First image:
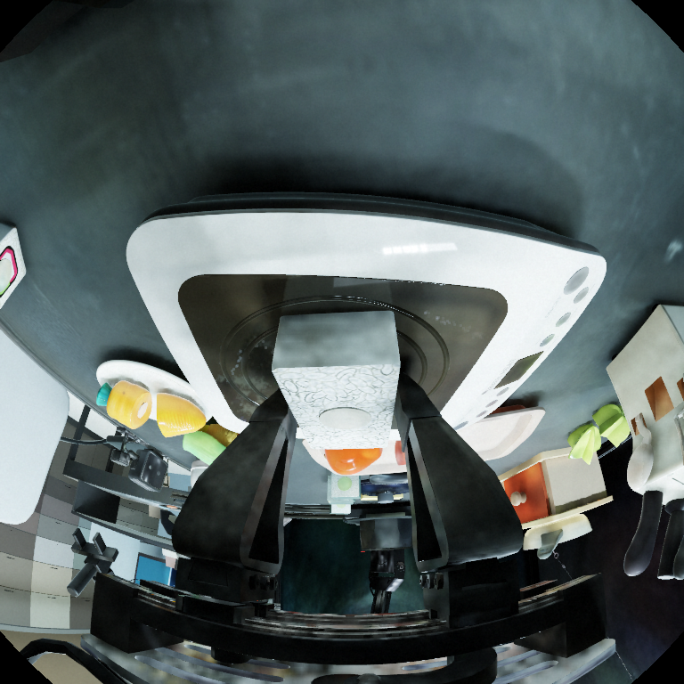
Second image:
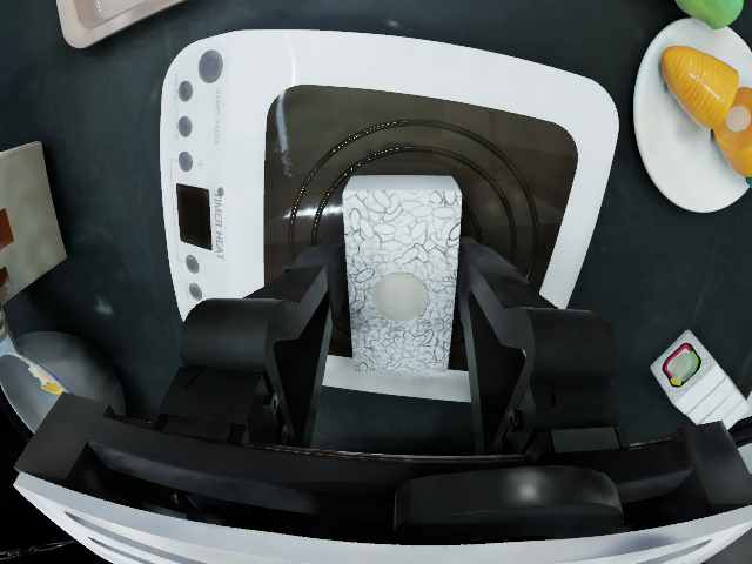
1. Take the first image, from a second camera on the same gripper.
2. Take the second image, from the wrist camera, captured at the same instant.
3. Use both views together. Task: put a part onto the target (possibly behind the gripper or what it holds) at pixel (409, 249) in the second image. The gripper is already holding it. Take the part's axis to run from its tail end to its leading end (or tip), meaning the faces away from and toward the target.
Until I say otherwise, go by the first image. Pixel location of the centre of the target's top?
(338, 380)
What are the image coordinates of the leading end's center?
(343, 372)
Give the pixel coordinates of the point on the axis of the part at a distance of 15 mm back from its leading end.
(343, 406)
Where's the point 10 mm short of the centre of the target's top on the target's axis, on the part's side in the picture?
(338, 401)
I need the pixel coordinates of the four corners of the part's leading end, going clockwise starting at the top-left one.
(279, 314), (393, 309), (385, 409), (313, 411)
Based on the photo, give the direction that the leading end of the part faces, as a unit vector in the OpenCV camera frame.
[0.01, -0.79, 0.62]
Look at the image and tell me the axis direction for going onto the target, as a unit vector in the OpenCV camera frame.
[0.00, -0.79, 0.61]
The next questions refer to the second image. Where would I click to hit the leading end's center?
(401, 266)
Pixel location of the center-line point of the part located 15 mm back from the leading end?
(401, 285)
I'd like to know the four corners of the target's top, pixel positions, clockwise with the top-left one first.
(232, 29), (630, 91), (524, 407), (240, 372)
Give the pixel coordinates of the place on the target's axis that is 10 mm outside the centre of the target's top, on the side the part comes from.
(410, 261)
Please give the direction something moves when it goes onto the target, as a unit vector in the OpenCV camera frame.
[0.06, -0.47, 0.88]
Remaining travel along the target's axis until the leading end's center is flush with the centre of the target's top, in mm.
0.5 mm
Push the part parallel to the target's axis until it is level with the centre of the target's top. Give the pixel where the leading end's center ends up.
(401, 266)
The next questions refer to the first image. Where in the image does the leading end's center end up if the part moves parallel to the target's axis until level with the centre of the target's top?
(343, 371)
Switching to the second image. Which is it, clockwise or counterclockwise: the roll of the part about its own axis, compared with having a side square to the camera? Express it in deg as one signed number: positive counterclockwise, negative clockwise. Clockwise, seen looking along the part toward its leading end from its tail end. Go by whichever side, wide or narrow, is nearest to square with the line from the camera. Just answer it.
0
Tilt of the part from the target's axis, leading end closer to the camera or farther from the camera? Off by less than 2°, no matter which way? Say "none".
none
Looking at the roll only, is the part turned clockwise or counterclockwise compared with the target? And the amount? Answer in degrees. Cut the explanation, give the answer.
8° counterclockwise
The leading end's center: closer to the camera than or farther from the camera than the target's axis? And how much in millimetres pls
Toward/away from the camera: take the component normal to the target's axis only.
6.7 mm farther
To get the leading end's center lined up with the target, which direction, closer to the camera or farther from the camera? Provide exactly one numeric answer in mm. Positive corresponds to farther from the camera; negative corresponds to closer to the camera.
-6.7
